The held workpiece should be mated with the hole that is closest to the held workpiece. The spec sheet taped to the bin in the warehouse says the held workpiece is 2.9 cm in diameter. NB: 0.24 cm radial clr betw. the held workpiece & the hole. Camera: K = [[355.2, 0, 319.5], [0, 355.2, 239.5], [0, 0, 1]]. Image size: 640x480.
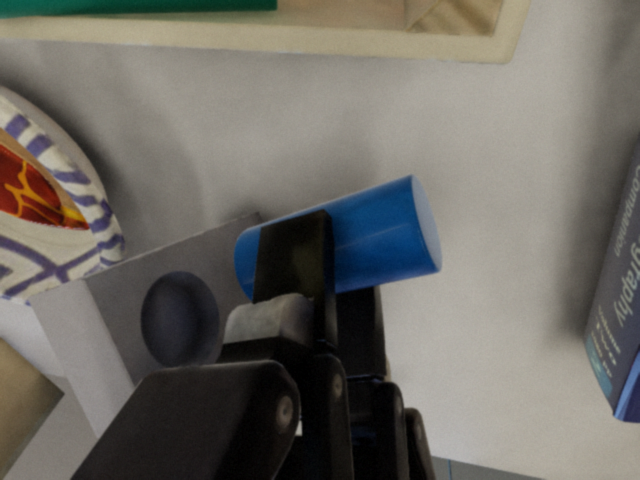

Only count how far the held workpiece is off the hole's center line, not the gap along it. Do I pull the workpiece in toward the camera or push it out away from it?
Pull it in toward the camera, 15.4 mm.
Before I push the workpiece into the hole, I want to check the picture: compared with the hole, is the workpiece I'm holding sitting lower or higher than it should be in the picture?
higher
